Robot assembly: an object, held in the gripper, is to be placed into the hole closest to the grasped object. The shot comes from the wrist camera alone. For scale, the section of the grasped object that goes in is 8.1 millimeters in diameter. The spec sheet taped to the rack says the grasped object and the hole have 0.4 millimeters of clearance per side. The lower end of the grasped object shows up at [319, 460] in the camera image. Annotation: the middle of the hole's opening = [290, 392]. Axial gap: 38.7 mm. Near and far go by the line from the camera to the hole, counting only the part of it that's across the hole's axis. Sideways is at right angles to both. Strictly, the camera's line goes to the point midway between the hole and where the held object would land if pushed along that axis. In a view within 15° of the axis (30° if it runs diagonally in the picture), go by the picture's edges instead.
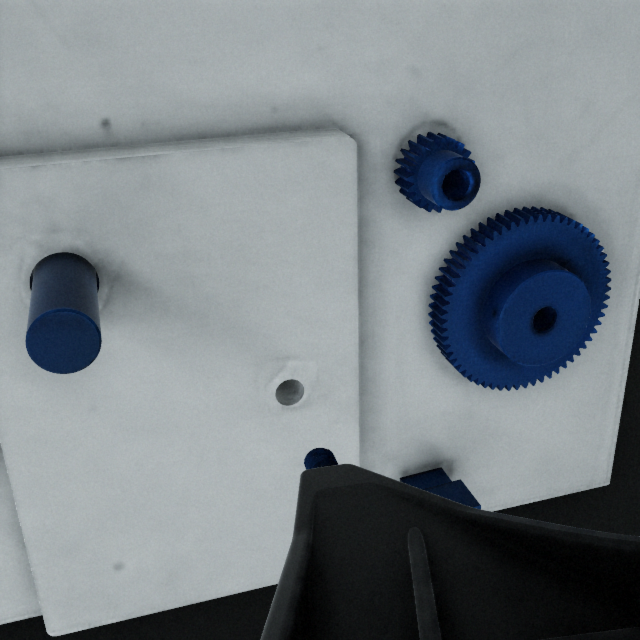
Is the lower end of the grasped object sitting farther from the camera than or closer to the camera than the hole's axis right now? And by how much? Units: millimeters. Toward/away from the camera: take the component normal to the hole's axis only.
2.1 mm closer
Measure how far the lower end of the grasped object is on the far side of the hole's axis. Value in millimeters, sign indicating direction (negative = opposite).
-2.1
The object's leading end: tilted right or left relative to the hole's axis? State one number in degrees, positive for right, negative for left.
2
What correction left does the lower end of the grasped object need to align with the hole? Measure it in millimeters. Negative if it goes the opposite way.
-1.4
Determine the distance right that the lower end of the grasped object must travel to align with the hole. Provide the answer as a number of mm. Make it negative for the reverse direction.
1.4
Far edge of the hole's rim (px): [295, 403]
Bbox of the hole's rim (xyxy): [276, 379, 304, 405]
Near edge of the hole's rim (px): [284, 381]
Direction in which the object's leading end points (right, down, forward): [-0.20, -0.29, 0.94]
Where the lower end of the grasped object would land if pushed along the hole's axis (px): [283, 389]
